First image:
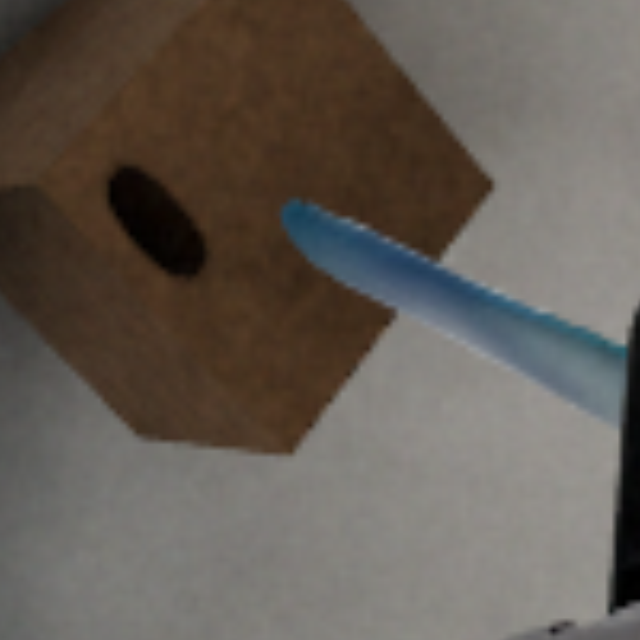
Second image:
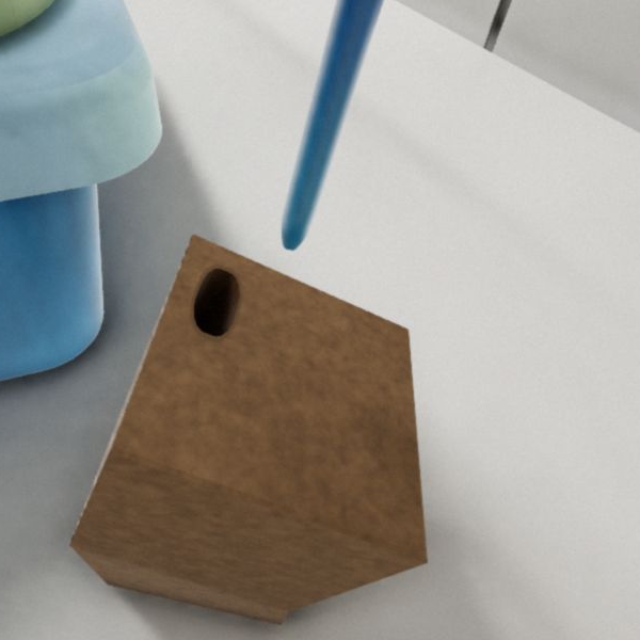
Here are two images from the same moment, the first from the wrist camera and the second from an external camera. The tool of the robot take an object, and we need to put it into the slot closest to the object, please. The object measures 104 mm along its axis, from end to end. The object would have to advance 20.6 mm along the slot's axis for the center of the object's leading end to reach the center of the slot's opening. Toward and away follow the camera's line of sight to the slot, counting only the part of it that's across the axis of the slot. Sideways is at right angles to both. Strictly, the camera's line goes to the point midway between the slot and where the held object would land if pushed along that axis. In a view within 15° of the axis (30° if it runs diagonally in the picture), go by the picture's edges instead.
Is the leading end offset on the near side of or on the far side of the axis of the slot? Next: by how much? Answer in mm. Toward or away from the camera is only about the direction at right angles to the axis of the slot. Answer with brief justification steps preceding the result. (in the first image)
The first image: leading end at (295, 228), slot at (157, 223)
The second image: leading end at (290, 241), slot at (217, 300)
Let g be the gap along the axis, d the offset away from the first image's camera, and s the offset downward in the first image
s ≈ 2.1 mm
In the first image it looks 15.2 mm out along the axis: 0.44 g + 0.9 d - 0.01 s = 15.2
In the second image it looks 11.4 mm out along the axis: 0.73 g - 0.36 d - 0.58 s = 11.4
Solving: g = 20.6 mm, d = 6.8 mm
Answer: far side, 6.8 mm
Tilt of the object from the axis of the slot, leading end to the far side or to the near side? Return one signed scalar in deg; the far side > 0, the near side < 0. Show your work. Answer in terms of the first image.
Leading end at (295, 228)
50 mm back along its center line: (533, 345)
If it were straight, that would be at (584, 202)
The difference has a component of 53.9 px to the near side
At about 8.93 px/mm, that's 53.9 / 8.93 = 6.0 mm
Its rear end leans asin(6.0 / 50) = 7° that way, so its leading end points to the far side
Answer: 7
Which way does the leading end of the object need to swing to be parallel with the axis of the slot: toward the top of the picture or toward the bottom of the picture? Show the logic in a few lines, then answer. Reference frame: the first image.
Leading end at (295, 228)
50 mm back along its center line: (533, 345)
If it were straight, that would be at (584, 202)
The difference has a component of 135.9 px toward the bottom of the picture
At about 11.5 px/mm, that's 135.9 / 11.5 = 11.8 mm
Its rear end leans asin(11.8 / 50) = 14° that way, so its leading end points toward the top of the picture
Answer: down
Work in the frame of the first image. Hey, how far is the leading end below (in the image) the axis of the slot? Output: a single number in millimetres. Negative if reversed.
2.1
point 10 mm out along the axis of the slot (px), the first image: (195, 218)
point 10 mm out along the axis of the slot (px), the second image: (240, 258)
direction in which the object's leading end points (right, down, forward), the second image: [-0.10, 0.54, 0.84]
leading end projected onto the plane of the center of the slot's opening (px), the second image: (232, 334)
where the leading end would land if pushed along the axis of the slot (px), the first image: (209, 236)
